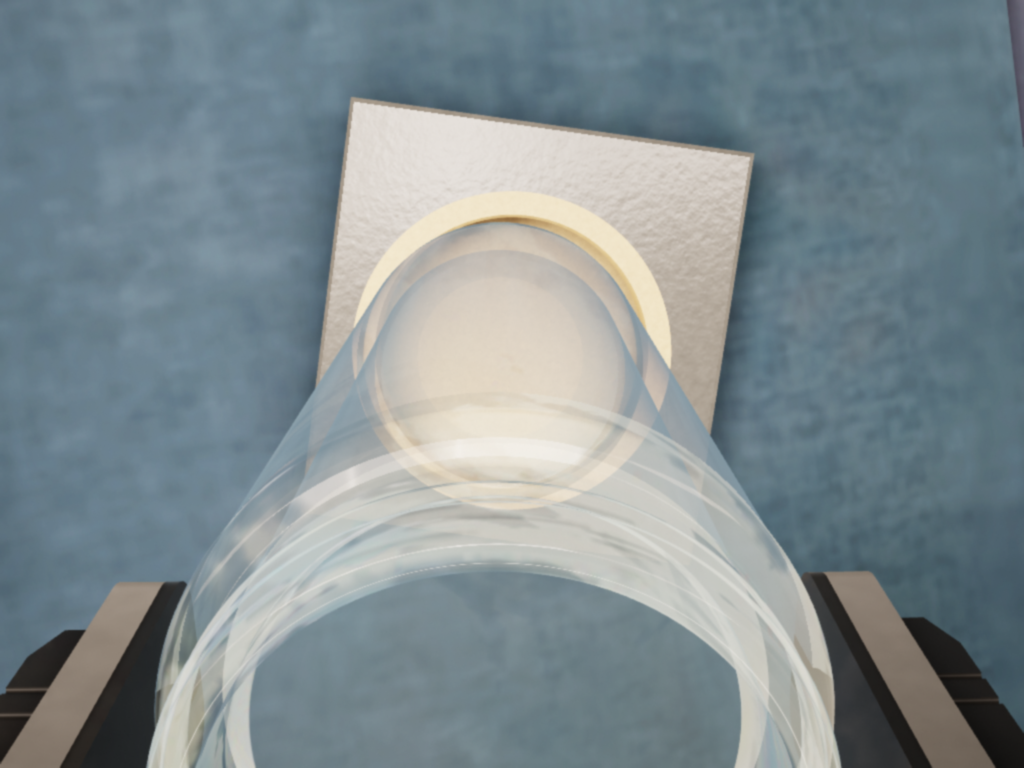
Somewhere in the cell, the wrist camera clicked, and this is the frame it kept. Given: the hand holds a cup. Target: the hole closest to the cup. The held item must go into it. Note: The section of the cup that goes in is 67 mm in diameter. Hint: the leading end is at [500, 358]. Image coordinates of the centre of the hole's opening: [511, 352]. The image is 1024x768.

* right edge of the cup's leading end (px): [636, 358]
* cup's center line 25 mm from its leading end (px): [500, 383]
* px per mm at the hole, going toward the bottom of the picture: 4.0
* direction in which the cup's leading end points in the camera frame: [-0.01, -0.24, 0.97]
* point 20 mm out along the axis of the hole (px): [511, 358]
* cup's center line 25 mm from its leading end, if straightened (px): [498, 367]
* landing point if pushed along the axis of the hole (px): [500, 356]
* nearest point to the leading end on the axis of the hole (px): [511, 354]
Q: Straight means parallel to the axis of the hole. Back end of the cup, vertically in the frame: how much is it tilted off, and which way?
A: 9°, down
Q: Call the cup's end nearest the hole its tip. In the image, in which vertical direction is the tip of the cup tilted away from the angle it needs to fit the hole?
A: Up
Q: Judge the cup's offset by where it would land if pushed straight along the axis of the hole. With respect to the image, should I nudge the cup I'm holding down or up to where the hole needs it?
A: up
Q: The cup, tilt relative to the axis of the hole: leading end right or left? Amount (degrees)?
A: 1° left
